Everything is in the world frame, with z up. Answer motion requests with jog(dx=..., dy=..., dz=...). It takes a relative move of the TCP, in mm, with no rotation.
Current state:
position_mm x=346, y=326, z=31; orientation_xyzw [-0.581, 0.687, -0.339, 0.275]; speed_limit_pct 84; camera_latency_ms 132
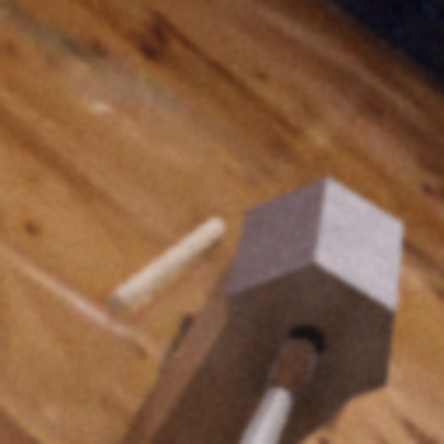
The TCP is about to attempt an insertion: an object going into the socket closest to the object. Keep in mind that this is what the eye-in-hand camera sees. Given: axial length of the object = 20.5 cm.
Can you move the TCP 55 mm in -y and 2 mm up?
jog(dx=0, dy=-55, dz=2)
